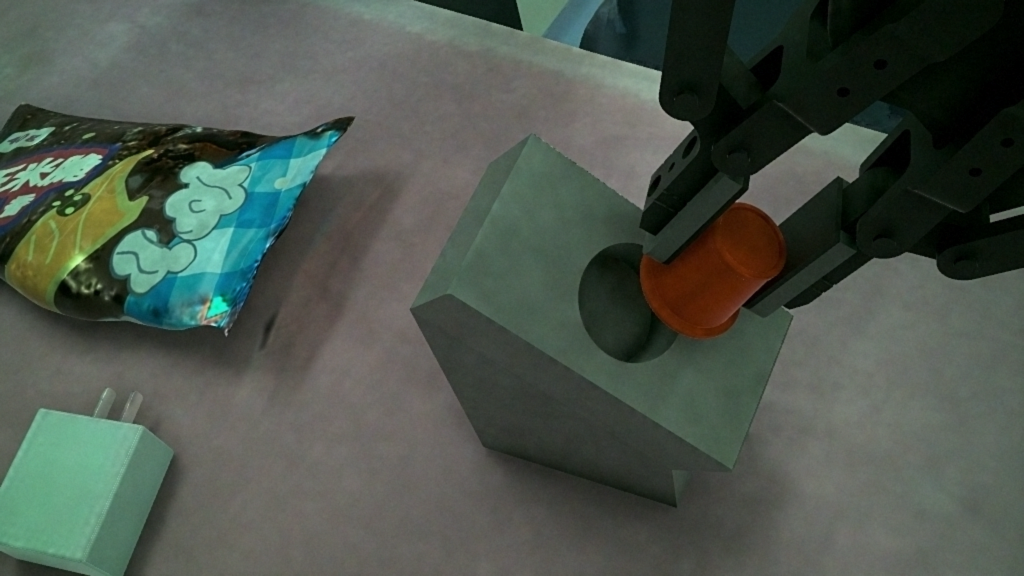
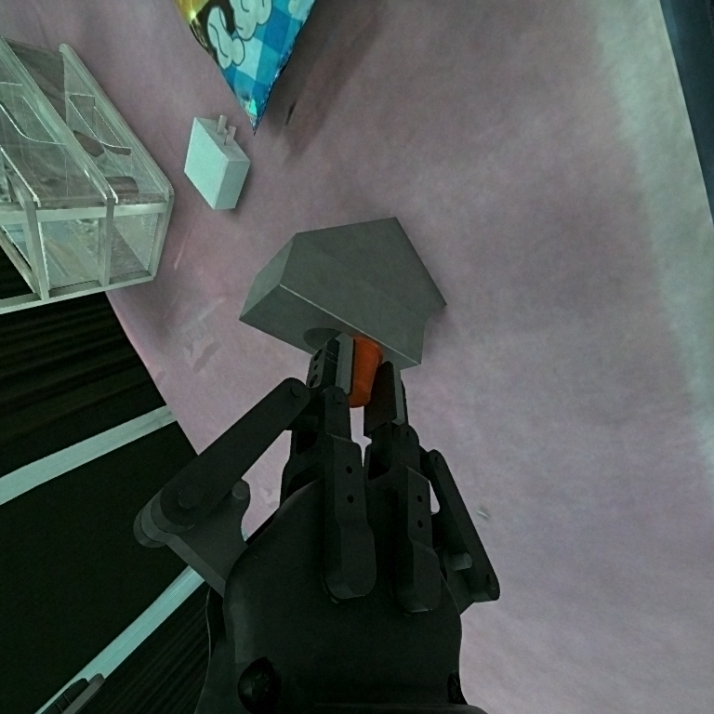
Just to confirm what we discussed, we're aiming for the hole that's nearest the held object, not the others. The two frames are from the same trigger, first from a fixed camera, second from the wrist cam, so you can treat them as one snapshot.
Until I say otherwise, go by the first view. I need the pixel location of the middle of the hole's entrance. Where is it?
[632, 302]

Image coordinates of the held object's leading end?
[688, 286]

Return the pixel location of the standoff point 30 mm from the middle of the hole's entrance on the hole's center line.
[695, 285]

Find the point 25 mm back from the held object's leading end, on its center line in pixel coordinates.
[742, 246]

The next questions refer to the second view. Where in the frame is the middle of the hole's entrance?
[331, 342]

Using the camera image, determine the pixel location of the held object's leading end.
[355, 354]

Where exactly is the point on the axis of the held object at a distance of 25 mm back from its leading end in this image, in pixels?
[349, 390]

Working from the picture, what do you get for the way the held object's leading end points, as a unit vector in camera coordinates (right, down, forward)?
[0.11, -0.76, 0.64]

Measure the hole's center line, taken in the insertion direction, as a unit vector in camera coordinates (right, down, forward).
[0.17, -0.89, 0.42]

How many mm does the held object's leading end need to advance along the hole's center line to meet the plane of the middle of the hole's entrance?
5.4 mm

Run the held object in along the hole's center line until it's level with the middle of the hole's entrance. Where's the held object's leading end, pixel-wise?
[357, 345]

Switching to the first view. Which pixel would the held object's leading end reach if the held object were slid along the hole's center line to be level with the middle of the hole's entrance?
[677, 289]

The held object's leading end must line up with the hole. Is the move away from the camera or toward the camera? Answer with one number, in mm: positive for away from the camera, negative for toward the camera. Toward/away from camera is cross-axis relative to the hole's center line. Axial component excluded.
-15.3

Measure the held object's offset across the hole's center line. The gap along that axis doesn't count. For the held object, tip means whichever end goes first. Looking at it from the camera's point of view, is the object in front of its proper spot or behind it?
behind

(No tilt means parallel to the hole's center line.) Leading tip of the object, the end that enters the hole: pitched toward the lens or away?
Toward the lens

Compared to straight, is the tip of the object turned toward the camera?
Yes

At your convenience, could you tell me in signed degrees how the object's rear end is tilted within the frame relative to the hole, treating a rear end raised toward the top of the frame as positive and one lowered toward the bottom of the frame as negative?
+15°

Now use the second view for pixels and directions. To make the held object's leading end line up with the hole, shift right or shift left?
Left

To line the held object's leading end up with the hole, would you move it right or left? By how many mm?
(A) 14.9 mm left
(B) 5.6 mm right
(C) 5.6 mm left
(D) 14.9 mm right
A
